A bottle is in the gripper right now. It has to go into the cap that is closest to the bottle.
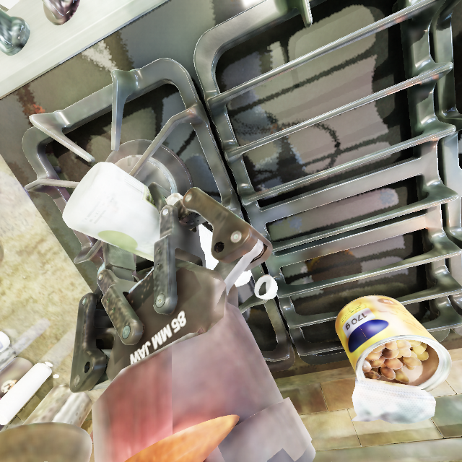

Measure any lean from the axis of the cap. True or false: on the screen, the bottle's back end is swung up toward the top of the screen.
False
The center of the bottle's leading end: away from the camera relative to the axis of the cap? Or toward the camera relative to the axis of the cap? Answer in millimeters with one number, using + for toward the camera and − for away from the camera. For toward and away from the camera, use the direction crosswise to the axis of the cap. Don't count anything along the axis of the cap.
-11.7
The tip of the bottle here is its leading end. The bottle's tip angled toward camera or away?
away
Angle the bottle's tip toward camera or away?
toward
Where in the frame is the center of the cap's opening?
(262, 285)
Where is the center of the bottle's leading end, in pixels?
(243, 275)
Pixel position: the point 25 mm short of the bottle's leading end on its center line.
(231, 269)
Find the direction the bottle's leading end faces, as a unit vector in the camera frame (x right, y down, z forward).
[0.60, 0.43, 0.68]
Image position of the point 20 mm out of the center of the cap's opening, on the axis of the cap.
(251, 278)
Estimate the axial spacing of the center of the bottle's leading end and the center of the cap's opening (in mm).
26.2 mm
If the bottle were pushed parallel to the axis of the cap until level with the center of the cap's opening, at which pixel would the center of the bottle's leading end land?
(257, 284)
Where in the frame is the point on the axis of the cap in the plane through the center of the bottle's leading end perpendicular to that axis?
(248, 276)
